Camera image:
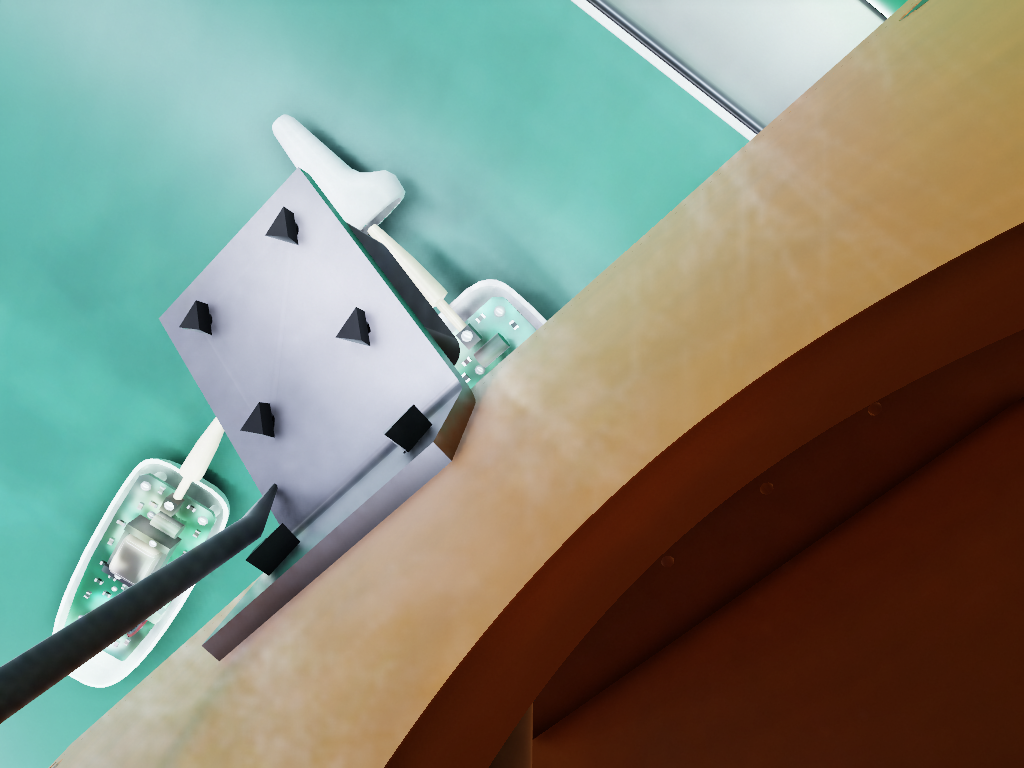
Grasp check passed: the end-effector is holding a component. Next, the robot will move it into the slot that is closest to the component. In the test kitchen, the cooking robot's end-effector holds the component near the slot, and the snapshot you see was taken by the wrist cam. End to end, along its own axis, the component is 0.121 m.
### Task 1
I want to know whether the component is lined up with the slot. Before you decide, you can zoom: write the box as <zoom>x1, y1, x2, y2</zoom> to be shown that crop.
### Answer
<zoom>270, 130, 440, 300</zoom>
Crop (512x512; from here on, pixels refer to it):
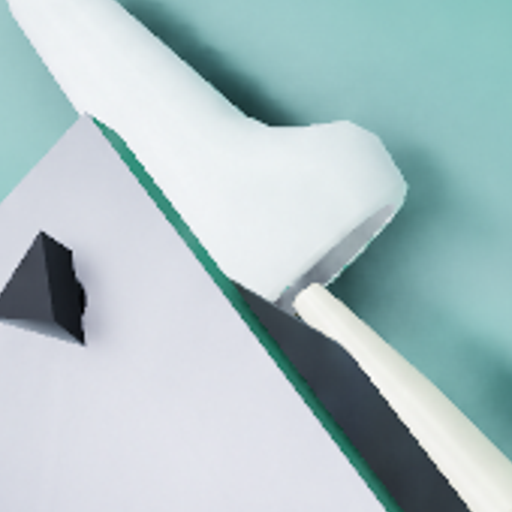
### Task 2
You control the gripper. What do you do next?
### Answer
Move the component 10 mm further from the camera. Then push it straight in.
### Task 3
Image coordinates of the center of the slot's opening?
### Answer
(304, 288)
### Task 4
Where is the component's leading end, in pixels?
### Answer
(305, 293)
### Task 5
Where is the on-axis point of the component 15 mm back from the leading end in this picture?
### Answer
(429, 430)
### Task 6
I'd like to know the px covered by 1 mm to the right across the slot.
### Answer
11.2
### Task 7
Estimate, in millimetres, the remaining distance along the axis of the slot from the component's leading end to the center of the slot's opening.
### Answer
2 mm
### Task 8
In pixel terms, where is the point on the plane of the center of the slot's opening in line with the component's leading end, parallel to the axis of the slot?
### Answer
(285, 271)
